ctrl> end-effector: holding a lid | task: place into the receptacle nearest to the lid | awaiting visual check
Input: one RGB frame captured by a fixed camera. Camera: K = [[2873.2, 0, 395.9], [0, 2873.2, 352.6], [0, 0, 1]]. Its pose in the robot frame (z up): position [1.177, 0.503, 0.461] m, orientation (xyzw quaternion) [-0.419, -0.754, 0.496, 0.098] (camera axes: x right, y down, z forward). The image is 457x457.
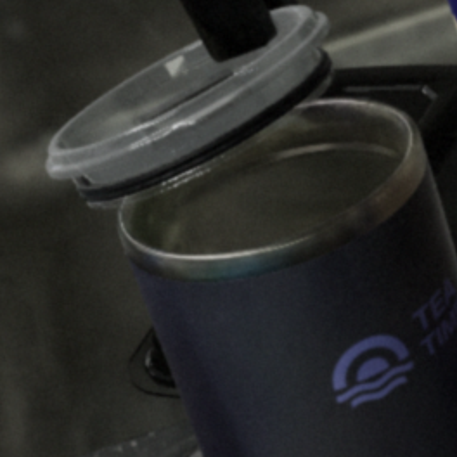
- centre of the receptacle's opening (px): (266,174)
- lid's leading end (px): (211,137)
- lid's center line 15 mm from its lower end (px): (185,91)
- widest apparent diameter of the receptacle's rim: 295 px
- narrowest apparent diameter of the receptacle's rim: 125 px
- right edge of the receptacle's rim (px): (406,126)
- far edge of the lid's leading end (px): (208,110)
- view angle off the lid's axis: 79°
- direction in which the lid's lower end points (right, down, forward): [0.46, 0.84, 0.29]
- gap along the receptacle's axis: 17.5 mm
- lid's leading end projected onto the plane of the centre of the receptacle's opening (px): (230,191)
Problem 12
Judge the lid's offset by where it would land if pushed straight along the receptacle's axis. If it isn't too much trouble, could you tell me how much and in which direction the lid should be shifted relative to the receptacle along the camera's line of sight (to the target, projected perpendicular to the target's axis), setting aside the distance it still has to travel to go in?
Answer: 3.1 mm away from the camera
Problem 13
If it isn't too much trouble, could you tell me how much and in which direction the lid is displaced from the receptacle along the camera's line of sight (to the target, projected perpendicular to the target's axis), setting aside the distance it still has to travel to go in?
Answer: 3.1 mm toward the camera
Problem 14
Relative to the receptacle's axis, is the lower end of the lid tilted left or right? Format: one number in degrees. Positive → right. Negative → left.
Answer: 10
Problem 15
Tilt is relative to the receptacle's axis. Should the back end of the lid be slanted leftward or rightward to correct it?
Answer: It should be slanted rightward.
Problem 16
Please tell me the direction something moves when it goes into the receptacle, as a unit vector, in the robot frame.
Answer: [0.00, 0.00, -1.00]
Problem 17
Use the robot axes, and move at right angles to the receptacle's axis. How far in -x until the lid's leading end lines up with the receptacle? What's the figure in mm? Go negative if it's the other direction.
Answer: 10.8
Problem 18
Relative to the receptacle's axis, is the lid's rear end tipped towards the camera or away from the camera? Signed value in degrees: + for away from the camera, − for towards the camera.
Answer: 13
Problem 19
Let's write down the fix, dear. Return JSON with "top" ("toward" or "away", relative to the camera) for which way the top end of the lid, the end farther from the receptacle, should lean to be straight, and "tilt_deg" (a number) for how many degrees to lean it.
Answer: {"top": "toward", "tilt_deg": 13}
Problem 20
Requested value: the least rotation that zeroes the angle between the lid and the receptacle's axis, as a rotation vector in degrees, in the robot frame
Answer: [-16, 0, 0]
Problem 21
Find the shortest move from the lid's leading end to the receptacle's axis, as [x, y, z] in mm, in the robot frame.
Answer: [-10.8, 4.6, 0.0]
